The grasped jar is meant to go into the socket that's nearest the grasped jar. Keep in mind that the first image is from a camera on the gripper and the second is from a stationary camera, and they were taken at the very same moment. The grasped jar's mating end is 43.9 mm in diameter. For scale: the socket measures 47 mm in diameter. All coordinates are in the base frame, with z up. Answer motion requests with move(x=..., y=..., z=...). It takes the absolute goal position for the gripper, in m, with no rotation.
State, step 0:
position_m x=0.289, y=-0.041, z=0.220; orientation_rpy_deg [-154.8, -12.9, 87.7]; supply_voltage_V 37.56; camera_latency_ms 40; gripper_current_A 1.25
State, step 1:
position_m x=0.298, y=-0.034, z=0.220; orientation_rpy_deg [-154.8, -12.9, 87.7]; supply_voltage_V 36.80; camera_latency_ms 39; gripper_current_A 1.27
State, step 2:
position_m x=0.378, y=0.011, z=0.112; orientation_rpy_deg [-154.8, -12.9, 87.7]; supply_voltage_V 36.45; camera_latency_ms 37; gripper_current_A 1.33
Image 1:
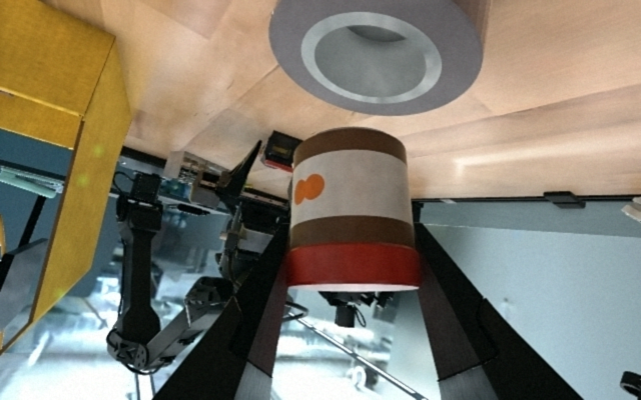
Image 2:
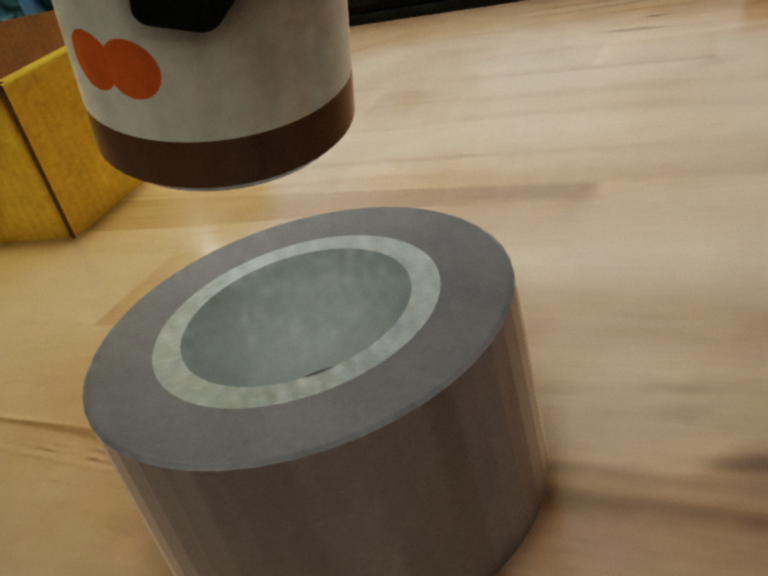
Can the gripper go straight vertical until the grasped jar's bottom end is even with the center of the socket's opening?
move(x=0.378, y=0.011, z=0.073)

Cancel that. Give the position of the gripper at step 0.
x=0.289, y=-0.041, z=0.220

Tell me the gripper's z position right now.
0.112
